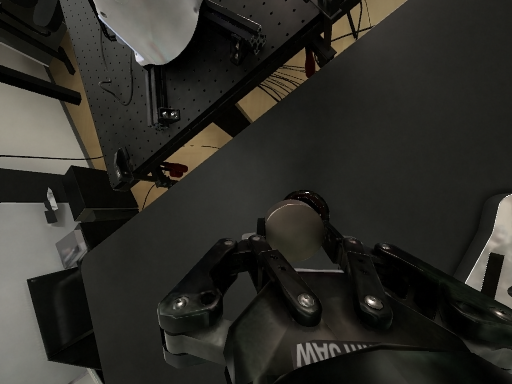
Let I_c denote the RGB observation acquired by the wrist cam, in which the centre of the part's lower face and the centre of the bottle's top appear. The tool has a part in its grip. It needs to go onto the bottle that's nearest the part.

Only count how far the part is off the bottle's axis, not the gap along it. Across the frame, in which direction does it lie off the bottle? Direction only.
left

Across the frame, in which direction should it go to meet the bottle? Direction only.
right

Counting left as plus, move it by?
-6.0 mm

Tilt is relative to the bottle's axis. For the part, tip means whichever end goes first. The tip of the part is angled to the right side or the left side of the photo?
It is angled to the left side.

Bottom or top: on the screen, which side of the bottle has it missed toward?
bottom

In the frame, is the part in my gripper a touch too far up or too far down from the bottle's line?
down

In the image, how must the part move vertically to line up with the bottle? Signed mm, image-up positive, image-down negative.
+9.0 mm

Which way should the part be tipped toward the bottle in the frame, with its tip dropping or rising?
dropping

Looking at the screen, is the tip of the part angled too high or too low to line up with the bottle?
Too high

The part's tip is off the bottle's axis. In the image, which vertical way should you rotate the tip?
Down
